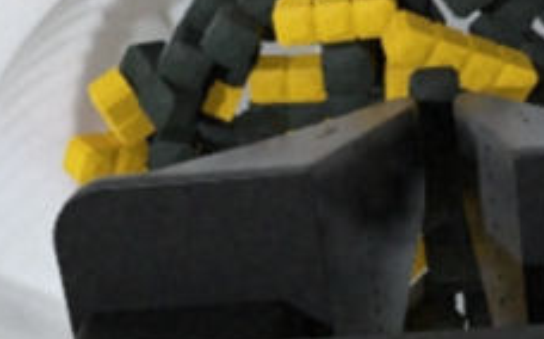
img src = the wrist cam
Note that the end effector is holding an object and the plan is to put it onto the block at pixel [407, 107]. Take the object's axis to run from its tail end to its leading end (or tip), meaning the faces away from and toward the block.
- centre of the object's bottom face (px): x=441, y=130
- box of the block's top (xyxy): [385, 71, 428, 142]
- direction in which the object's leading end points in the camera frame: [0.05, -0.21, 0.98]
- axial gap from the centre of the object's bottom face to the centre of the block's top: 8 mm
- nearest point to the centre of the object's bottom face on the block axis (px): x=406, y=132
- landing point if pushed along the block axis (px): x=440, y=105
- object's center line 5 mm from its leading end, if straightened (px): x=441, y=147

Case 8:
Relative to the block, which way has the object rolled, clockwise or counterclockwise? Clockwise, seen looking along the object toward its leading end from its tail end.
counterclockwise

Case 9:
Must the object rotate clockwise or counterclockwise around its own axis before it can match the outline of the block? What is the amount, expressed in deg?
clockwise, 6 degrees

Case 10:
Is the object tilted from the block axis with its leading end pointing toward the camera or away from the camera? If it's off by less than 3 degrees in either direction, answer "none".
away

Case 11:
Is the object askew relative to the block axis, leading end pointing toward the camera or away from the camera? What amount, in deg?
away, 10 degrees

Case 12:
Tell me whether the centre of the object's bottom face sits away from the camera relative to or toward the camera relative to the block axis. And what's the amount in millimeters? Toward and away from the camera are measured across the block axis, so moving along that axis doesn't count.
0 mm
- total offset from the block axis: 6 mm
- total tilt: 10 degrees
